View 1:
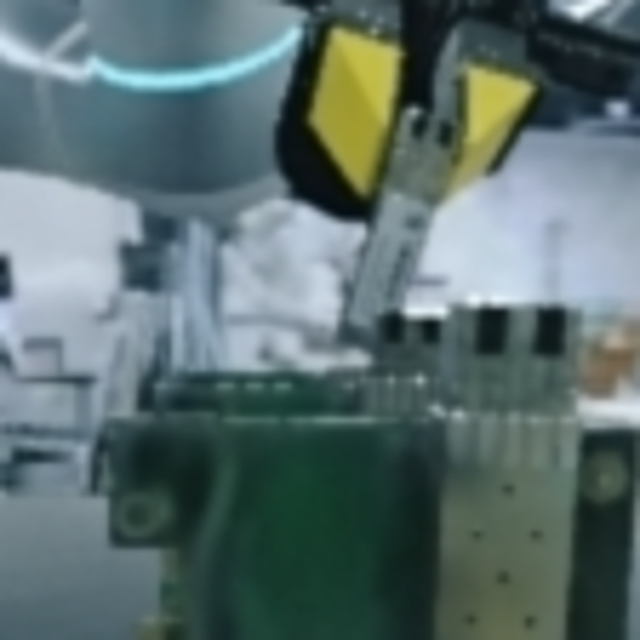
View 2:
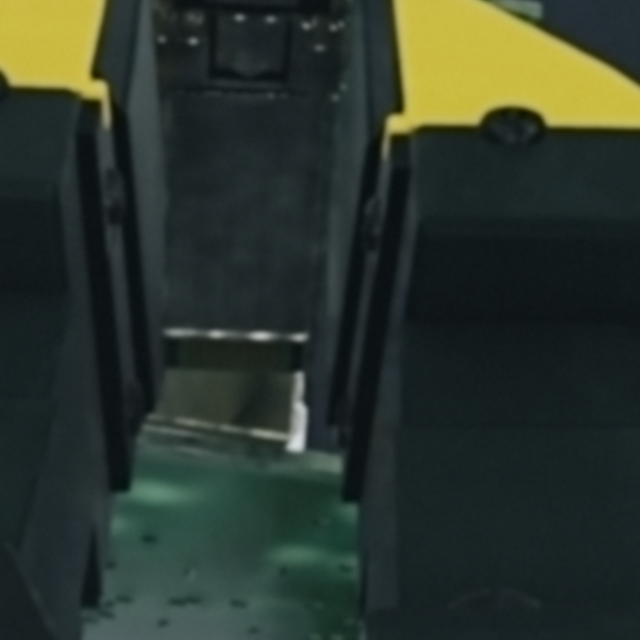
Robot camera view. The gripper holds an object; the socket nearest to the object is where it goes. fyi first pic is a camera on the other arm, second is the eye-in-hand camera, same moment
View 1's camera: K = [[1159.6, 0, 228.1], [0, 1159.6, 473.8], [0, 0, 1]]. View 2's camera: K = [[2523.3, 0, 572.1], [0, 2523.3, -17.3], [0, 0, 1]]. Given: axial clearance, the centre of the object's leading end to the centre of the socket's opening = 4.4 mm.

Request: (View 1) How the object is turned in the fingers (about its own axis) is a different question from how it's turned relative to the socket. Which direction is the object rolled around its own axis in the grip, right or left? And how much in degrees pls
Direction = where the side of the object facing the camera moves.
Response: Left, 1°
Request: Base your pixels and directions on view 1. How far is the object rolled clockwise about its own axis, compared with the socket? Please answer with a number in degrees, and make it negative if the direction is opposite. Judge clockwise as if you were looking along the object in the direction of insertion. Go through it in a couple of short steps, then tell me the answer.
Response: Across its bottom, its midline runs from [332, 340] to [385, 355]
Matched to the socket, that would run from [332, 340] to [385, 355]
So it's rolled about 0°
=> 0
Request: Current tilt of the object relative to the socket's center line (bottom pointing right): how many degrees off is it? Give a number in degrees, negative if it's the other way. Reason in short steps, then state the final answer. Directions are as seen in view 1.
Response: Bottom at [358, 347]
50 mm back along its center line: [424, 145]
If it were straight, that would be at [366, 139]
The difference has a component of 57.7 px right
At about 4.27 px/mm, that's 57.7 / 4.27 = 13.5 mm
Its tail end leans asin(13.5 / 50) = 16° that way, so its bottom points left
=> -16
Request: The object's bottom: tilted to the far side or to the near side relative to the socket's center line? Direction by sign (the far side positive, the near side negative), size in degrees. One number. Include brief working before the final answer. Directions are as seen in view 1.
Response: If it were straight, the object would be seen about 89° from end-on
It's seen about 77° from end-on
Its tail end leans 89 - 77 = 12° to the near side, so its bottom points to the far side
=> 12
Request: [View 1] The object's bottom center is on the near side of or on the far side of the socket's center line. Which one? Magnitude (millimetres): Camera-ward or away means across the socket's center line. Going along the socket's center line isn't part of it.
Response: Far side, 1.5 mm
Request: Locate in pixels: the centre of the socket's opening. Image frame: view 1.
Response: [360, 366]
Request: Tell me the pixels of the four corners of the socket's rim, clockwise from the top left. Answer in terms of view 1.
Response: [330, 364], [386, 366], [391, 367], [333, 366]
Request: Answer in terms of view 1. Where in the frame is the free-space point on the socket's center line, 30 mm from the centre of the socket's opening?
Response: [364, 241]
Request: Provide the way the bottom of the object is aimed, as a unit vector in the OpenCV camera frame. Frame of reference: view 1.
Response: [-0.27, 0.90, 0.35]
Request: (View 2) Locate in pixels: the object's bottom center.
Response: [234, 371]
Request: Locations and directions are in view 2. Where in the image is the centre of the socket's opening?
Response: [217, 372]
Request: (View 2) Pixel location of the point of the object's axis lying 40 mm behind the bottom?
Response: [250, 48]
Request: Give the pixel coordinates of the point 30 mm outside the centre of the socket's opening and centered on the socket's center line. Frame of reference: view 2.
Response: [318, 233]
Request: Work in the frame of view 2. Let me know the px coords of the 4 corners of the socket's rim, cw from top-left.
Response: [144, 308], [298, 334], [291, 437], [133, 413]
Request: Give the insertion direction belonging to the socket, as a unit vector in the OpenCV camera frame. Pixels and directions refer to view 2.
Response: [-0.37, 0.48, 0.79]
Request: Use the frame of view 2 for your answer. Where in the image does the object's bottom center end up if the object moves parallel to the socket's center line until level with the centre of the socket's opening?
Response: [220, 389]
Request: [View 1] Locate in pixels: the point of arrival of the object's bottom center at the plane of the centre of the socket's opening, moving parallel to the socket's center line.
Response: [358, 365]
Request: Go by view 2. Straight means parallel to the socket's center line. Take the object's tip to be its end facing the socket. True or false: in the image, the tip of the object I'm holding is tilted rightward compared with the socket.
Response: True
